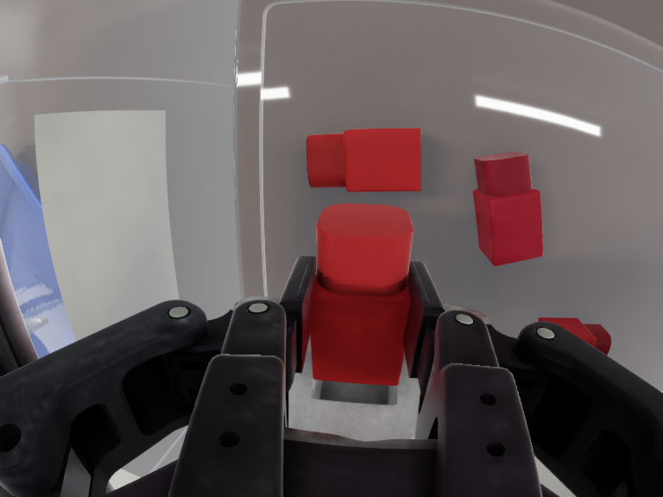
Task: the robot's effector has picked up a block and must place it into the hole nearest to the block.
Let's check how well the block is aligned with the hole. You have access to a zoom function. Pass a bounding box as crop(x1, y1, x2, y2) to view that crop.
crop(200, 170, 480, 450)
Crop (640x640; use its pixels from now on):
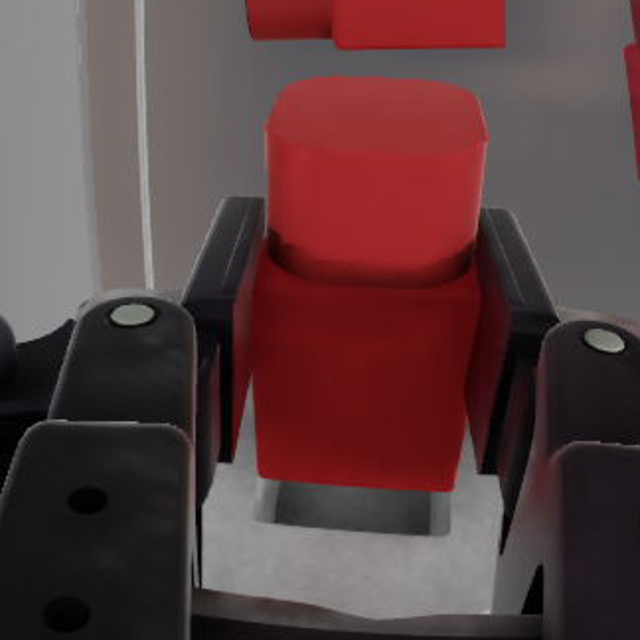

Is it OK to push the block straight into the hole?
No. Tilt the block's rear end 13° nearer to the camera, pivoting on its leading end. Then push it straight in.

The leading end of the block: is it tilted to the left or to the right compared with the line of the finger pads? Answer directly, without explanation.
right

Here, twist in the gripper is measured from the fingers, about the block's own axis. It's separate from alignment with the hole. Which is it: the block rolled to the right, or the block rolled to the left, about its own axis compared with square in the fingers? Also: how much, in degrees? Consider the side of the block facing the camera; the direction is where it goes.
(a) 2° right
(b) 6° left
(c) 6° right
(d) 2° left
d

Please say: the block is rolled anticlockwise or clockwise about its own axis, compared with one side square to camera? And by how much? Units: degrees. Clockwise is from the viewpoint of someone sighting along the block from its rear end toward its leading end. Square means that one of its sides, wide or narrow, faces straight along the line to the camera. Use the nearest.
clockwise, 1°

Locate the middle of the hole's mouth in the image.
x=358, y=448

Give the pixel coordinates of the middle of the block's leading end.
x=361, y=420

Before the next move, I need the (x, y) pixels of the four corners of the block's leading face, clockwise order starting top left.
x=284, y=357, x=449, y=368, x=454, y=494, x=255, y=479

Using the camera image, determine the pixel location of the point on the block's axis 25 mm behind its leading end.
x=368, y=304

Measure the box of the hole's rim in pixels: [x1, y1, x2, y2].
[250, 367, 451, 537]

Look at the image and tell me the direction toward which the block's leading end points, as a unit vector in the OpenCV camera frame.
[0.00, 0.90, 0.44]

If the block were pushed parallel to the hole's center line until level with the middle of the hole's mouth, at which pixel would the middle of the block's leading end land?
x=359, y=445

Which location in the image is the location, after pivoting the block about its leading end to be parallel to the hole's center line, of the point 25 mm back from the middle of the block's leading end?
x=368, y=329
